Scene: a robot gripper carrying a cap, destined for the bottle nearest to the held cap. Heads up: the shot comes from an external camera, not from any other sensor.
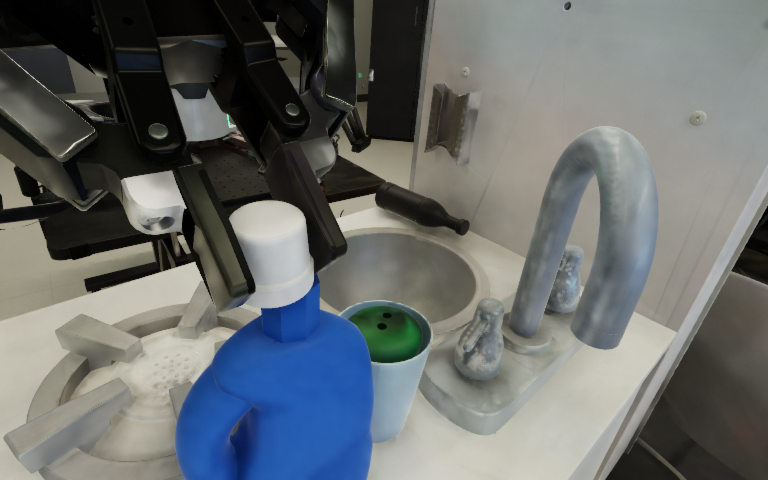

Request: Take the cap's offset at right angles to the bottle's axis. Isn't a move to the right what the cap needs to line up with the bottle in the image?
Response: Yes
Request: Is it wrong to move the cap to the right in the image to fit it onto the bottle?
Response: No
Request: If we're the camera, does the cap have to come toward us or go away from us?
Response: away from us
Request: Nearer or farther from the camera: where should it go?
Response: farther
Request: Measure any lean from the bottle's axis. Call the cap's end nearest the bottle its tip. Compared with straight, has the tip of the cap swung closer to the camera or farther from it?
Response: farther
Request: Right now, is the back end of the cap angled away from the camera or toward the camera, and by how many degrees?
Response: Toward the camera, 6 degrees
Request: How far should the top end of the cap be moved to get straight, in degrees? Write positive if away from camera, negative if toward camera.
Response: +6°
